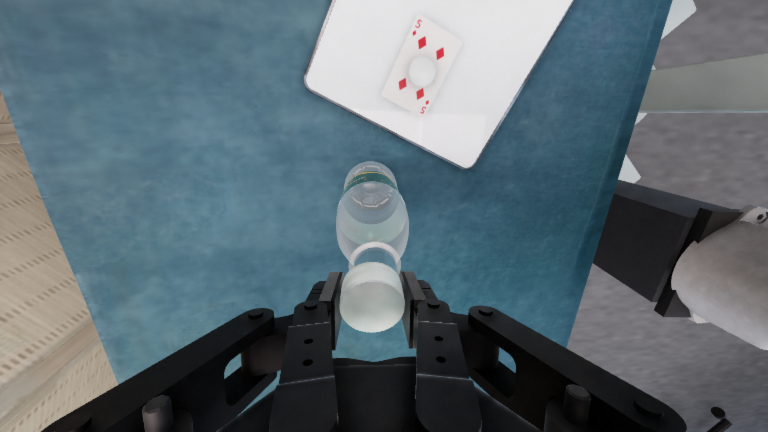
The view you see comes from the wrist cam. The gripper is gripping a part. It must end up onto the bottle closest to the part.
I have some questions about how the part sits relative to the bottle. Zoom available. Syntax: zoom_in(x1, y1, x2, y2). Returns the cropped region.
zoom_in(320, 250, 430, 360)
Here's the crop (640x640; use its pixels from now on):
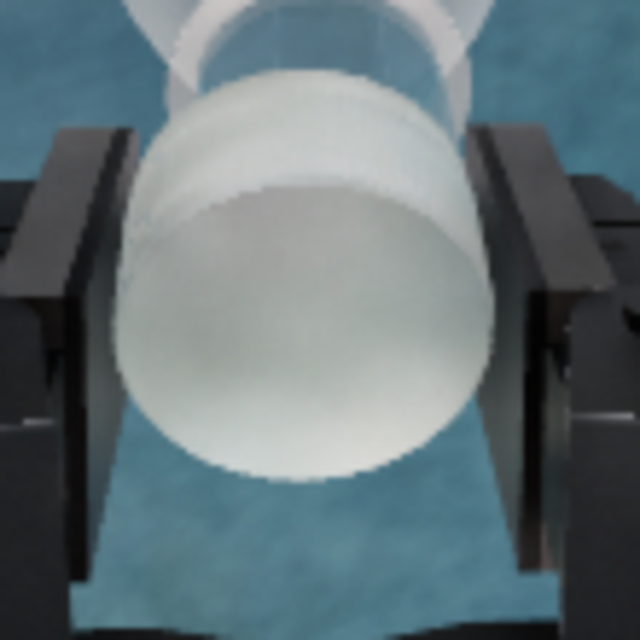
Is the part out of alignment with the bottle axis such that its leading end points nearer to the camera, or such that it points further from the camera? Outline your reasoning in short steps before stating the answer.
If it were straight, the part would be seen about 33° from end-on
It's seen about 38° from end-on
Its rear end leans 38 - 33 = 5° further from the camera, so its leading end points nearer to the camera
Answer: Nearer
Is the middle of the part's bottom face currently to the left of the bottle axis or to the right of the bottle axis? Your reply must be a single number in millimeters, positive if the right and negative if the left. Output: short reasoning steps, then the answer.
Leading end at (301, 212), bottle at (323, 186)
Gap along the axis ≈ 4.5 mm
Pushed straight on, it lands at (300, 184)
Its miss has a component of 23.2 px to the left
Scale that way ≈ 10.82 px/mm
Offset = 23.2 / 10.82 = 2.1 mm
Answer: -2.1
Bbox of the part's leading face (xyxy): [130, 68, 469, 344]
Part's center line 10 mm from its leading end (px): (303, 286)
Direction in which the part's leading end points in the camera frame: [-0.06, -0.40, 0.91]
